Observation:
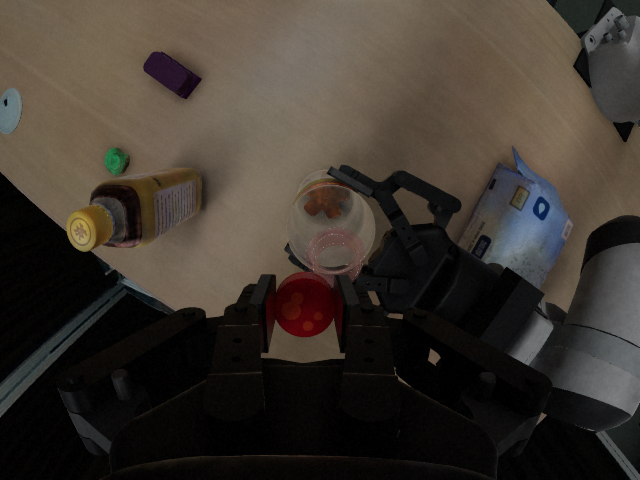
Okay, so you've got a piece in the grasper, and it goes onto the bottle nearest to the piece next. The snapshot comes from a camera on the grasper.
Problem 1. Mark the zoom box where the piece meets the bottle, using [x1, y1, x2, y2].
[190, 190, 370, 370]
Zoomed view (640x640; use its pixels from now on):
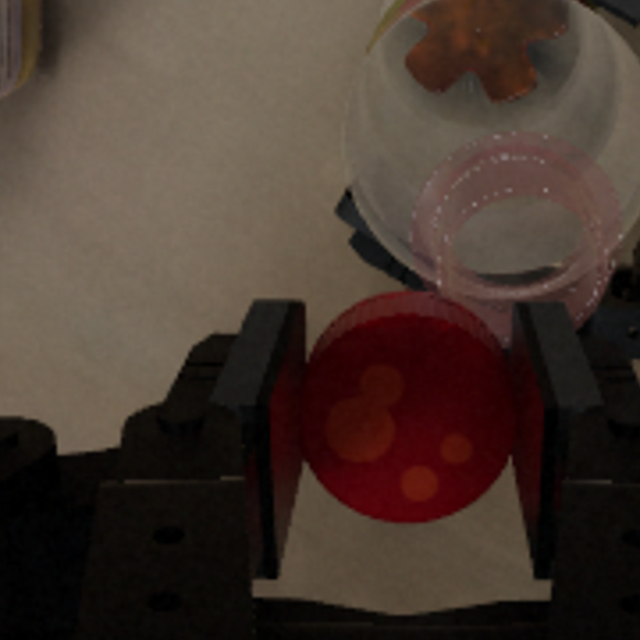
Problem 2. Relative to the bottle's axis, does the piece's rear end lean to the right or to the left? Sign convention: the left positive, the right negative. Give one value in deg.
-2
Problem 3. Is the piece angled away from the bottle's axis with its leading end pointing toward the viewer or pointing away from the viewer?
Away
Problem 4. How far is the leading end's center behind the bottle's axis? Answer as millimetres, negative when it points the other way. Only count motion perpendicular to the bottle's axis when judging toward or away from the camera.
14.4
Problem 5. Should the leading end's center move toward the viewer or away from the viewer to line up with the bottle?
Toward
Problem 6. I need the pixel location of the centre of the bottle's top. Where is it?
[523, 270]
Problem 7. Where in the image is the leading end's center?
[407, 391]
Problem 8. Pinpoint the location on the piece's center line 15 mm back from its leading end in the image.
[408, 423]
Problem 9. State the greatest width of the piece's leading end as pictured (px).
208 px
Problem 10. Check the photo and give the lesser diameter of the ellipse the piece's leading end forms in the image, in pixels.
197 px
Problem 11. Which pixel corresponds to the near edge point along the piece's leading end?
[397, 289]
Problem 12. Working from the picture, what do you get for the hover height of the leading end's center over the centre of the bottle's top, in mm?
6.5 mm
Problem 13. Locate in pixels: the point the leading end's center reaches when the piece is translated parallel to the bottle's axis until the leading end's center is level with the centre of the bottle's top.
[408, 371]
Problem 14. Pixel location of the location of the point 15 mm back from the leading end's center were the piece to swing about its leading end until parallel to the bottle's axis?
[406, 442]
